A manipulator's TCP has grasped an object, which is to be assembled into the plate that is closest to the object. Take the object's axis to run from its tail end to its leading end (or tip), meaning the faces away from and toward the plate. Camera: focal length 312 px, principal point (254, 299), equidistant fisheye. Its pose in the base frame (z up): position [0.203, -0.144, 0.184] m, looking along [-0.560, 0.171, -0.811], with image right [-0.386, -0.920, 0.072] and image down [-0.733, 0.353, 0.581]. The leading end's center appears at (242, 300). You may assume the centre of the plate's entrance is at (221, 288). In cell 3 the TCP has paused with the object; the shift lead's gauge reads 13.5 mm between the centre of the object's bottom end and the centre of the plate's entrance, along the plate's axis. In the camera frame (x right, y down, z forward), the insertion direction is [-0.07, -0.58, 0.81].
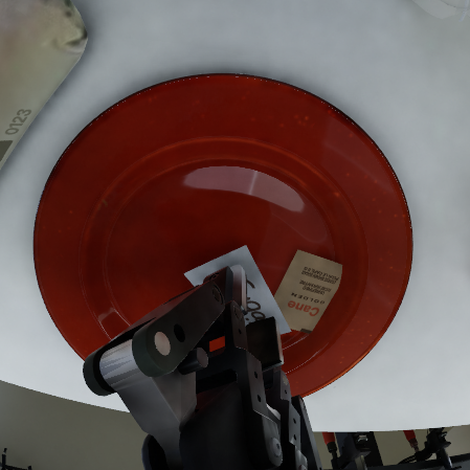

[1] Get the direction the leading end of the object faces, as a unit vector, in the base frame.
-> [-0.02, -0.24, -0.97]

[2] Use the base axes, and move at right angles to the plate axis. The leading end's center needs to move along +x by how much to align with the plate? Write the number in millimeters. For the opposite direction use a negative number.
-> 5

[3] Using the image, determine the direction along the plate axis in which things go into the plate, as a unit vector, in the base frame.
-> [0.00, 0.00, -1.00]

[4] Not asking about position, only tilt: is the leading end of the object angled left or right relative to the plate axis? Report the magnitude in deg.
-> 13 deg right

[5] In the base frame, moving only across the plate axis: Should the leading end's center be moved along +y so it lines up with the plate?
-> yes

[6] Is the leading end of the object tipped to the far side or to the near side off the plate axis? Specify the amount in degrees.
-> 5 deg to the near side

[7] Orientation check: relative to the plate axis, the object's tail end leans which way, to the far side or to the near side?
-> far side

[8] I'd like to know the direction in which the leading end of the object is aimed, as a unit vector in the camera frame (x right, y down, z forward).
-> [0.16, -0.64, 0.75]

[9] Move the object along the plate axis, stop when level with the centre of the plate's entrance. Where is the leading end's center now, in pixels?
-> (241, 287)
